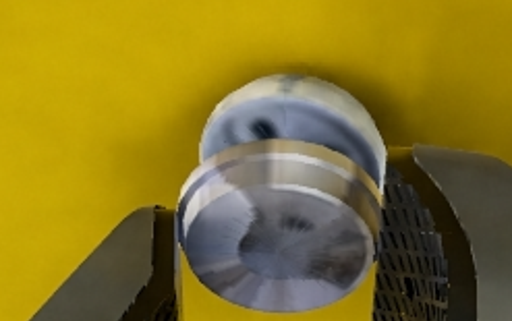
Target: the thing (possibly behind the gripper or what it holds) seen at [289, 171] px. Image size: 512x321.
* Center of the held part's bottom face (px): (281, 214)
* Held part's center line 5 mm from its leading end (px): (279, 243)
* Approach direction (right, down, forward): [0.23, -0.69, 0.68]
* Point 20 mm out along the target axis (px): (255, 274)
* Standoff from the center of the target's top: 13 mm
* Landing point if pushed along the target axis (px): (301, 151)
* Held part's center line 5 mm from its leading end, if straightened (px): (272, 241)
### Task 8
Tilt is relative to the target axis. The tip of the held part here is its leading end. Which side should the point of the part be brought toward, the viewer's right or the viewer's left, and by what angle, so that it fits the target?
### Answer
The viewer's right, 11°
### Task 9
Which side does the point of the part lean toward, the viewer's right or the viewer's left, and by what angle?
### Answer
The viewer's left, 11°
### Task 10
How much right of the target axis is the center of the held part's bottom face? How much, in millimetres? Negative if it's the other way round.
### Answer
1
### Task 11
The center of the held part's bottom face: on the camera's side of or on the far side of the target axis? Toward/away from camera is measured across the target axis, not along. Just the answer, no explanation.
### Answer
Camera's side
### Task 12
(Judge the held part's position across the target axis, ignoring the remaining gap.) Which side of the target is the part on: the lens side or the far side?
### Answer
the lens side
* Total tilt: 11 degrees
